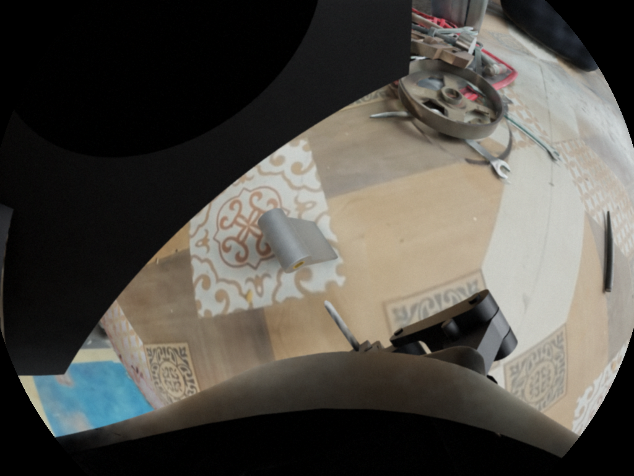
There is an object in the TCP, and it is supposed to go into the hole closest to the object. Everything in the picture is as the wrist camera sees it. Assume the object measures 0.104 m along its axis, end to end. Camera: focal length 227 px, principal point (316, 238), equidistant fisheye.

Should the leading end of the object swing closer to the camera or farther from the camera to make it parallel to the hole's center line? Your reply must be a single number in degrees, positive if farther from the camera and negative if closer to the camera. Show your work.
If it were straight, the object would be seen about 86° from end-on
It's seen about 89° from end-on
Its back end leans 89 - 86 = 3° farther from the camera, so its leading end points closer to the camera
Answer: 3

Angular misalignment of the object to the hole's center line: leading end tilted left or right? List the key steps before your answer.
Leading end at (325, 300)
30 mm back along its center line: (348, 335)
If it were straight, that would be at (347, 336)
The difference has a component of 1.2 px right
At about 1.43 px/mm, that's 1.2 / 1.43 = 0.8 mm
Its back end leans asin(0.8 / 30) = 2° that way, so its leading end points left
Answer: Left

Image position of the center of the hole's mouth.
(298, 265)

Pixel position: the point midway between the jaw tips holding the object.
(365, 360)

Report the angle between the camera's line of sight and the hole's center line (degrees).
75°

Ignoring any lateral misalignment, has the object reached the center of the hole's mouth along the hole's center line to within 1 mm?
No

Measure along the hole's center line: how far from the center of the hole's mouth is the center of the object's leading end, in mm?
32.7 mm

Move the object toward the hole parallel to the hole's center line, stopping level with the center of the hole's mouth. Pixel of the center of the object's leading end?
(301, 263)

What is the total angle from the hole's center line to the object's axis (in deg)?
3°
